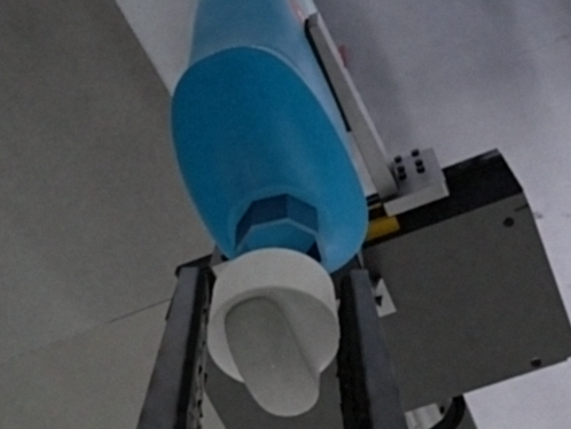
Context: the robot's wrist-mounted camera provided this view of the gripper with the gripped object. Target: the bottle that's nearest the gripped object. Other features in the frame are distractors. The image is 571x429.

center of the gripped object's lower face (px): (273, 296)
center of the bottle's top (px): (281, 256)
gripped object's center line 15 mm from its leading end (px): (273, 338)
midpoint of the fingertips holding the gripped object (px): (273, 310)
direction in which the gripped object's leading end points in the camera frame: [-0.04, -0.48, 0.88]
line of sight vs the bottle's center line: 37.9°
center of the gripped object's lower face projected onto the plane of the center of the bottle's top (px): (273, 251)
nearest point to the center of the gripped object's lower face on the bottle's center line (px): (281, 301)
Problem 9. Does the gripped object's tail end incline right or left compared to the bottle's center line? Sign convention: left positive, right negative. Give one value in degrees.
0.4
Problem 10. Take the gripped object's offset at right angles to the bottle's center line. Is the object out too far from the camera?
No
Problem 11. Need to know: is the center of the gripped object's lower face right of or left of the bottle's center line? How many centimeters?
left, 0.21 cm
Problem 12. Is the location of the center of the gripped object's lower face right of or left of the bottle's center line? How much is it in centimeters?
left, 0.21 cm
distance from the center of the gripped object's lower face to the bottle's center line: 0.27 cm
